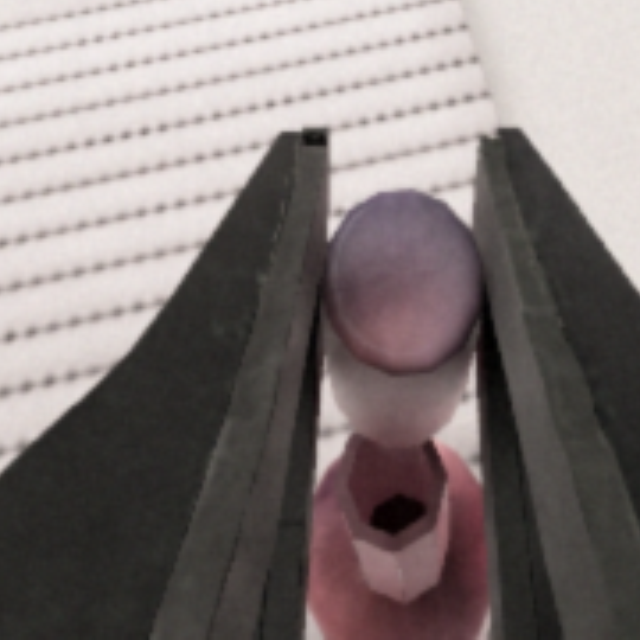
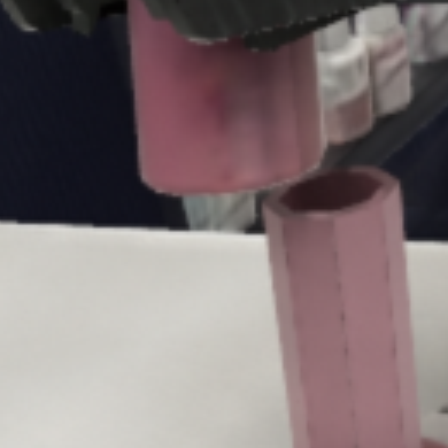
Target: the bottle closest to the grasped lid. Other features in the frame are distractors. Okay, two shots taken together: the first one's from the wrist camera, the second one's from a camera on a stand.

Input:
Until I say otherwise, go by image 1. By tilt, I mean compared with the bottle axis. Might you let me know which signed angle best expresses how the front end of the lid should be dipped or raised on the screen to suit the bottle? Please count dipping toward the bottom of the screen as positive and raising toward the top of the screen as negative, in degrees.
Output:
+6°
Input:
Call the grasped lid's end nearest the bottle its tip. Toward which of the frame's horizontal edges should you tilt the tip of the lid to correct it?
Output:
Toward the bottom edge
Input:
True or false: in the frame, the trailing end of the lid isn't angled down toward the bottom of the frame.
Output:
False
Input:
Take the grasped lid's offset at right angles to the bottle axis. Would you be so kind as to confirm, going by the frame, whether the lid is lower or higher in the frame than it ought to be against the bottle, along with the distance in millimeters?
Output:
Higher, 9.8 mm
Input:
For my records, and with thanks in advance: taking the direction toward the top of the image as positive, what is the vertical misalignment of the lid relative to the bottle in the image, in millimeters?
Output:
+9.8 mm
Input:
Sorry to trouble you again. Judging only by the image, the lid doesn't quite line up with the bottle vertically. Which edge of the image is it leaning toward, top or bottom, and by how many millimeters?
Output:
Top, 9.8 mm
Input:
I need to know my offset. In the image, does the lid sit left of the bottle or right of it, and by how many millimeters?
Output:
Right of it, 1.1 mm
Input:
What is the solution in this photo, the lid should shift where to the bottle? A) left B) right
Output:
A
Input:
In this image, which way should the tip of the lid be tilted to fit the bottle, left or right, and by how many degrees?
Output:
Right, 3 degrees
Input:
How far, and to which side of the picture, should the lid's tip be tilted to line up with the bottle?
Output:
3° to the right
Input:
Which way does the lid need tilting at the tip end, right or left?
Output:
Right
